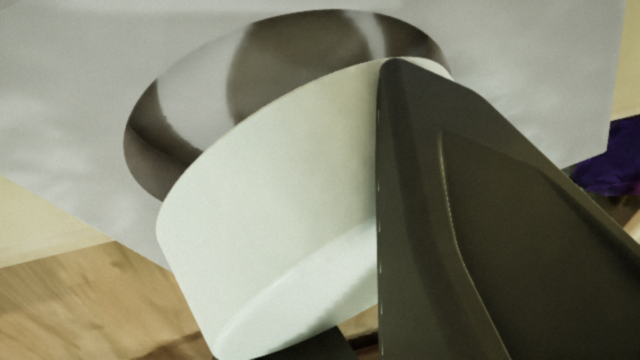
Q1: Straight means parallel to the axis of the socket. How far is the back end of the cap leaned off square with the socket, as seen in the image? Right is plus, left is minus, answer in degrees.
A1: 13°
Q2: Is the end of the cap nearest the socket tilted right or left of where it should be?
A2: left
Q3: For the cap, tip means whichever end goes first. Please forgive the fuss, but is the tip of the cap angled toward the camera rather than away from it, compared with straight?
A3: Yes
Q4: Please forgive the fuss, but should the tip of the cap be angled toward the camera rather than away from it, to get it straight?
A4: No
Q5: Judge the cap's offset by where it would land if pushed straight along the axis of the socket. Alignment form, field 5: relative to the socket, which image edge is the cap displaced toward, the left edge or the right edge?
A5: Right edge
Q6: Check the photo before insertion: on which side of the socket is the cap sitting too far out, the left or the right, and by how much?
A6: The right, 0.7 mm
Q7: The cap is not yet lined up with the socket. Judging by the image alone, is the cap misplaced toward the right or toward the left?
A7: Toward the right
